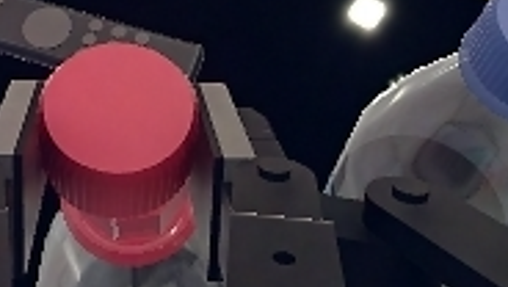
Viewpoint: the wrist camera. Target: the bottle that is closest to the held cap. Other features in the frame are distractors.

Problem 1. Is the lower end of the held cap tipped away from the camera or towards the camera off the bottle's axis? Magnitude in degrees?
towards, 3.0°
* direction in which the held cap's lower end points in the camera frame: [-0.02, 0.61, 0.79]
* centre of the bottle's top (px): x=128, y=162
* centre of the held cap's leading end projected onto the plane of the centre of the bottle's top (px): x=119, y=159
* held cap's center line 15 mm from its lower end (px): x=118, y=106
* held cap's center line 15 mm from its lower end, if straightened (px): x=112, y=111
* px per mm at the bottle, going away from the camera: 4.6
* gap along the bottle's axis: 7 mm
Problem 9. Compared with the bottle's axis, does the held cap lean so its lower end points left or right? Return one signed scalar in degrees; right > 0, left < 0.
-4.5
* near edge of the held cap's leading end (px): x=128, y=219
